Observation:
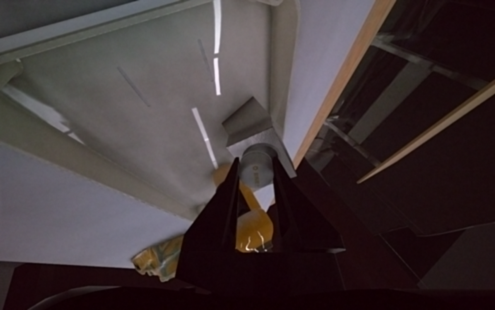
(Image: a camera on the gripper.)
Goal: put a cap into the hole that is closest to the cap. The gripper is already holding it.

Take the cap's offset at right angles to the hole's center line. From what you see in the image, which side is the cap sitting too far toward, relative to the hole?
The left
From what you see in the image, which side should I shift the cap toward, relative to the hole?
The right
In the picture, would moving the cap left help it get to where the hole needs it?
No
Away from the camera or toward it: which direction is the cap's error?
Toward the camera.
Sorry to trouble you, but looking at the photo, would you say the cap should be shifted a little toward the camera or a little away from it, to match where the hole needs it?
away
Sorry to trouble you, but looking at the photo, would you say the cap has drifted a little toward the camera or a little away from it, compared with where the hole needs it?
toward
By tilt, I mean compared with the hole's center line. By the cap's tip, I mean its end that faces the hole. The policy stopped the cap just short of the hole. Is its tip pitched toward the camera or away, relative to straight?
Its tip is pitched away from the camera.
